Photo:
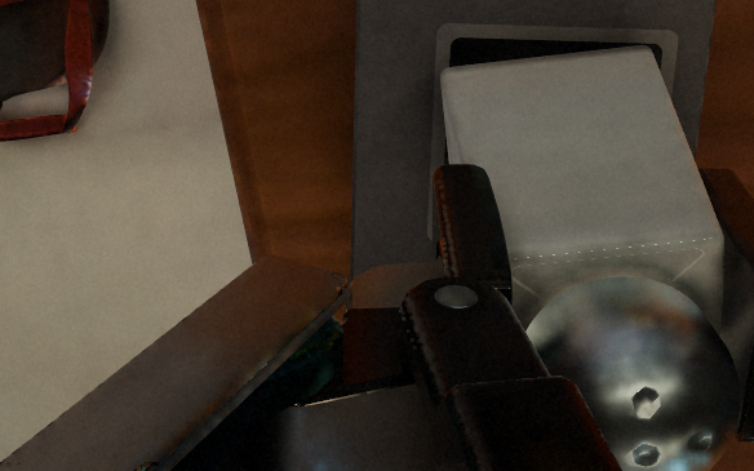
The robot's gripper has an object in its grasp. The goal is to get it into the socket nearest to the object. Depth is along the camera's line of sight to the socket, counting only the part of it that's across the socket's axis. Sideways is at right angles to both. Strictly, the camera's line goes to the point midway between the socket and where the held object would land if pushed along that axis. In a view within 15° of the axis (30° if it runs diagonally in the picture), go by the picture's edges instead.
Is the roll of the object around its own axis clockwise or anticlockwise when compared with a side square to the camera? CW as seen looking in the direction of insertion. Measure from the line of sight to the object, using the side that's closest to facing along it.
Clockwise
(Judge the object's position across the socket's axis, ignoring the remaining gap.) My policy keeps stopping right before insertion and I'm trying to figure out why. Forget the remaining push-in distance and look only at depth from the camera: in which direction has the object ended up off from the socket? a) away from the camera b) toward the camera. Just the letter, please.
a
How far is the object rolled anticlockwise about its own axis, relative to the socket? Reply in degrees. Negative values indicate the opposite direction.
+9
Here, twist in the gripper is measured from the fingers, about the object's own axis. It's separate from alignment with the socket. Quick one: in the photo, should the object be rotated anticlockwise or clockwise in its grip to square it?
It should be rotated clockwise in its grip.
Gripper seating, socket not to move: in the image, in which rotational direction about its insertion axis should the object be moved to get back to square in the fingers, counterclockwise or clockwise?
Clockwise
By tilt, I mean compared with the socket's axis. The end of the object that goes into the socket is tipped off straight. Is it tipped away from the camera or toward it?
toward
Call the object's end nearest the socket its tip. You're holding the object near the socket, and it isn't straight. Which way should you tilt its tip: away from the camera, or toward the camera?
away
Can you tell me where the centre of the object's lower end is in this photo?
[549, 148]
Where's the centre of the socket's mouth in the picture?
[548, 140]
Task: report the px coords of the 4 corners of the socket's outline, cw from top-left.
[450, 37], [663, 43], [640, 238], [440, 230]
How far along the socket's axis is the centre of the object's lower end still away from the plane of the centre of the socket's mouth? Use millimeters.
2.0 mm
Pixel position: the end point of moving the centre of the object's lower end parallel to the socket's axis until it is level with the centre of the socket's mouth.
[548, 144]
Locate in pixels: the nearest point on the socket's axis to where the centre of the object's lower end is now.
[549, 144]
